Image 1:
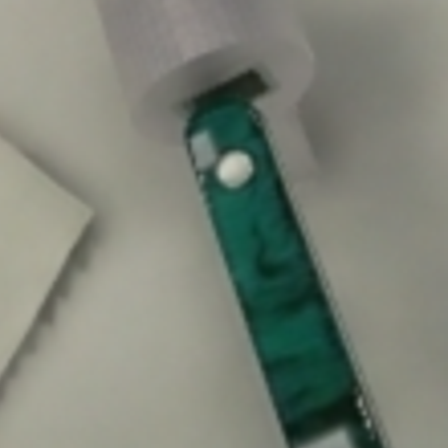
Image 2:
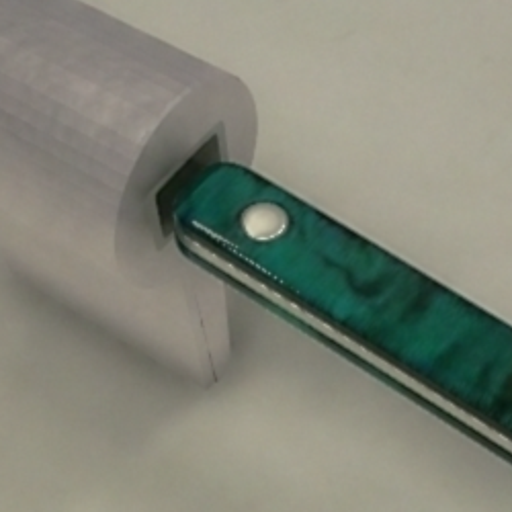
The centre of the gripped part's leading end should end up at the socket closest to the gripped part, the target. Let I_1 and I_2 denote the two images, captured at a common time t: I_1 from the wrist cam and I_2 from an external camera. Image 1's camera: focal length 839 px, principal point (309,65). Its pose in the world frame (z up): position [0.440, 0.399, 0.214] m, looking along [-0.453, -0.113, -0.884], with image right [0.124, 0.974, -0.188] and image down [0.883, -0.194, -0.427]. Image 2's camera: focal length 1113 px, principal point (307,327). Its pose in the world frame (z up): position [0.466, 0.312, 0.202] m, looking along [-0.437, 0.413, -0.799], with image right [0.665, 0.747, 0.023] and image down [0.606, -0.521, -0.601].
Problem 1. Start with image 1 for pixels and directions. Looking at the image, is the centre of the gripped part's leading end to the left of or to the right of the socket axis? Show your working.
Leading end at (218,106), socket at (226,96)
Gap along the axis ≈ 1.1 mm
Pushed straight in, it lands at (216,100)
Its miss has a component of 11.4 px to the left
Scale that way ≈ 6.34 px/mm
Offset = 11.4 / 6.34 = 1.8 mm
Final answer: Left
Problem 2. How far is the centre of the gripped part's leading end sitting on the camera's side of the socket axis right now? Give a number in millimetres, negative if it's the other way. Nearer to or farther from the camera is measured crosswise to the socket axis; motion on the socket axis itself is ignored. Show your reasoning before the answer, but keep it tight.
Image 1: leading end at (218,106), socket at (226,96)
Image 2: leading end at (188,196), socket at (190,186)
Let g be the gap along the axis, d the offset away from image 1's camera, and s the offset to the right in image 1
s ≈ -1.8 mm
In image 1 it looks 0.9 mm out along the axis: 0.88 g + 0.47 d = 0.9
In image 2 it looks 1.2 mm across the axis (down is positive): 0.69 d - 0.73 s = 1.2
Solving: g = 1.1 mm, d = -0.2 mm
Final answer: 0.2
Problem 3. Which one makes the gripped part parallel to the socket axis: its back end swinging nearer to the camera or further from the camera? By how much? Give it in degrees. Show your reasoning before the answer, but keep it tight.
If it were straight, the gripped part would be seen about 62° from end-on
It's seen about 68° from end-on
Its back end leans 68 - 62 = 6° further from the camera, so its leading end points nearer to the camera
Final answer: Nearer, 6°
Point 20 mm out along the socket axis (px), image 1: (268,209)
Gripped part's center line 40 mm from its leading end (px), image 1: (309,355)
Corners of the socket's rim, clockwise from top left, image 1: (178,103), (253,67), (272,90), (201,124)
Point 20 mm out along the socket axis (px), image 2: (318,254)
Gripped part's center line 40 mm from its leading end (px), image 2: (452,361)
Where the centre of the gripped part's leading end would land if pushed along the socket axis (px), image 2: (181,192)
